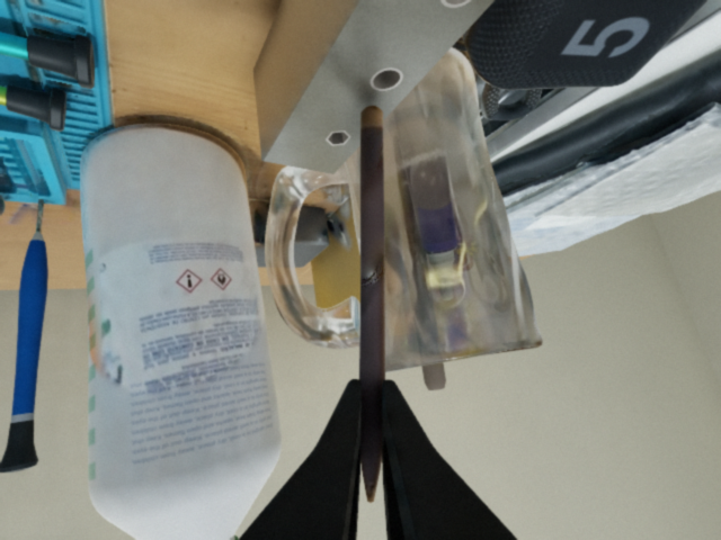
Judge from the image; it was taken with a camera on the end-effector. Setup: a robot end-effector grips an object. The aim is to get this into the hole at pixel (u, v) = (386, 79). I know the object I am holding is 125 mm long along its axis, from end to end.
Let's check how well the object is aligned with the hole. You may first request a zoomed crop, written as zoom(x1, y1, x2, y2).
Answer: zoom(270, 50, 440, 220)
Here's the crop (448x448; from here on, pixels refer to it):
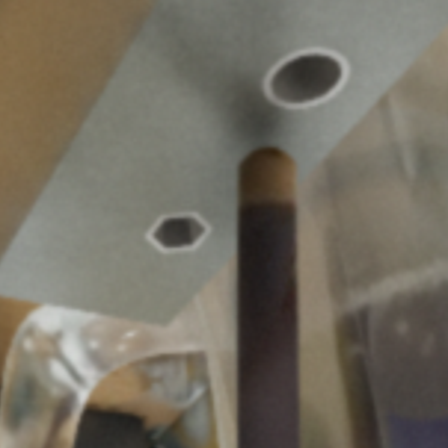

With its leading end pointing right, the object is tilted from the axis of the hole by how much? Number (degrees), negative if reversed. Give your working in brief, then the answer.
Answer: Leading end at [267, 159]
30 mm back along its center line: [267, 360]
If it were straight, that would be at [306, 355]
The difference has a component of 39.1 px left
At about 7.87 px/mm, that's 39.1 / 7.87 = 5.0 mm
Its tail end leans asin(5.0 / 30) = 10° that way, so its leading end points right
=> 10

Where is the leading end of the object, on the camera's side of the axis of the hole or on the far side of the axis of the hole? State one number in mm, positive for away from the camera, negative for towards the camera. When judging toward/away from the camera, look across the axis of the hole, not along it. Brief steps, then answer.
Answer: Leading end at [267, 159], hole at [306, 78]
Gap along the axis ≈ 2.8 mm
Pushed straight in, it lands at [264, 142]
Its miss has a component of 50.3 px away from the camera
Scale that way ≈ 5.38 px/mm
Offset = 50.3 / 5.38 = 9.3 mm
=> 9.3

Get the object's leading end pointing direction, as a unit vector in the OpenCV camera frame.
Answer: [0.01, -0.97, 0.25]
